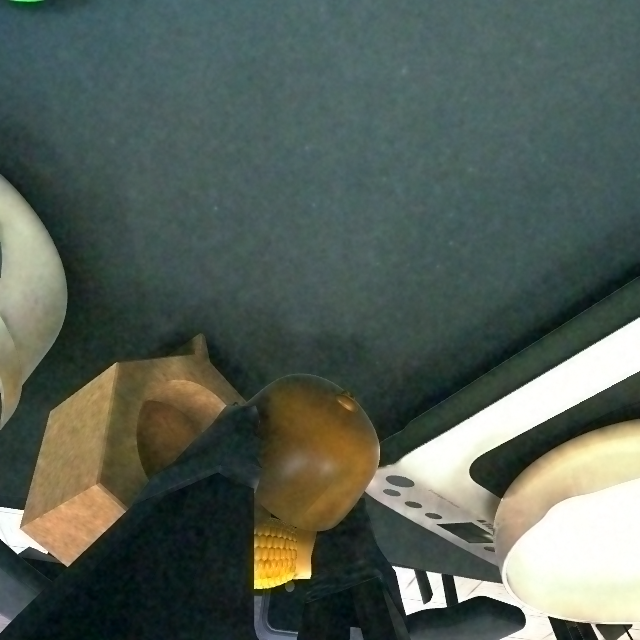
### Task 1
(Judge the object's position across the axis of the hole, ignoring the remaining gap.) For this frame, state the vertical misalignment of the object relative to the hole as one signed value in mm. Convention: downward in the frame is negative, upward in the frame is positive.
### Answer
-18.8 mm

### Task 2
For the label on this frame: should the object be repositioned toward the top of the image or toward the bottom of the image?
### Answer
Top

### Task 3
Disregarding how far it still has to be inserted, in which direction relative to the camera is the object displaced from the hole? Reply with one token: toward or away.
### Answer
toward

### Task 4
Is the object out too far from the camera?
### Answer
No

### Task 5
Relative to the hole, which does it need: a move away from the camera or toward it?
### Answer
away

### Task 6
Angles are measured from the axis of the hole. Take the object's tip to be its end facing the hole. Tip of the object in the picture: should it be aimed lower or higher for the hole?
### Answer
higher

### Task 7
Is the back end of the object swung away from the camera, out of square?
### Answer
Yes

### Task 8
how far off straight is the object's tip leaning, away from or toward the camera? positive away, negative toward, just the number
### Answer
-3°

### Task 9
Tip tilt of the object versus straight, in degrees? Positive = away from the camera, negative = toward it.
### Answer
-3°
